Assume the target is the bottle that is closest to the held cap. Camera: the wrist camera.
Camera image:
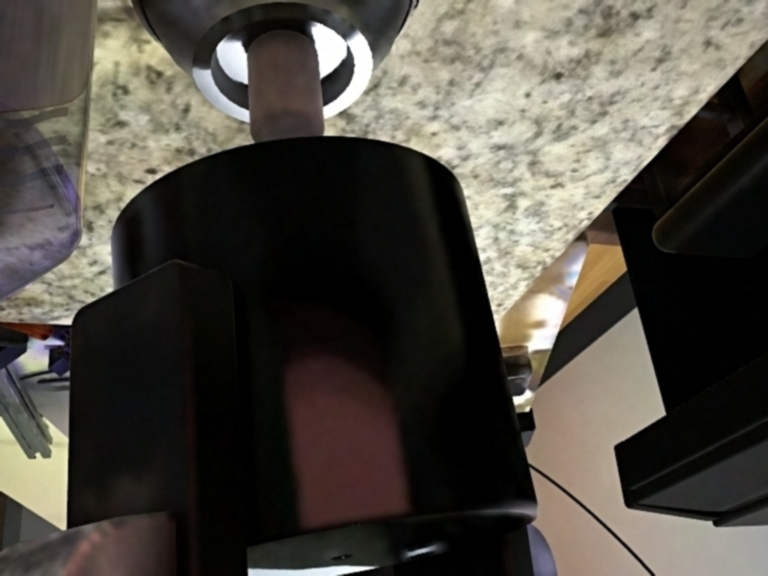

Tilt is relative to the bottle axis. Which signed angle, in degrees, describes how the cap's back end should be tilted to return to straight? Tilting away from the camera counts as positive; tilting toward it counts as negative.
-4°
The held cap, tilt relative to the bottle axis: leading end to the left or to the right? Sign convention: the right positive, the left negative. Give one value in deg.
-4
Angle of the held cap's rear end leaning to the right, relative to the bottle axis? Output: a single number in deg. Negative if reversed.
4
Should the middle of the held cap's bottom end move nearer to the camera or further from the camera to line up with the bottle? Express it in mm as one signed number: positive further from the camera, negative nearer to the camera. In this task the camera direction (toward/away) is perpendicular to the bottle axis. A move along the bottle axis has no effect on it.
1.8
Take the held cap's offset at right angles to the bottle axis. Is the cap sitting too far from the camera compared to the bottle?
No
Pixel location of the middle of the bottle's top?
(288,136)
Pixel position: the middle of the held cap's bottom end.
(293,234)
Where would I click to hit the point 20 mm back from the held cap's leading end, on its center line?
(311,361)
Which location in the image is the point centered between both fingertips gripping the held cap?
(312,316)
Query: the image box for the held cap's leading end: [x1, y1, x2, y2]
[110, 134, 463, 304]
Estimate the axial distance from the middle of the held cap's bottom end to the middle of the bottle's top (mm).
19.3 mm
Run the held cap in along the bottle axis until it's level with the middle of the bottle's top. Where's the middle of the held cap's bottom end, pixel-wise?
(286,130)
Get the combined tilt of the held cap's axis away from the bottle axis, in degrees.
6°
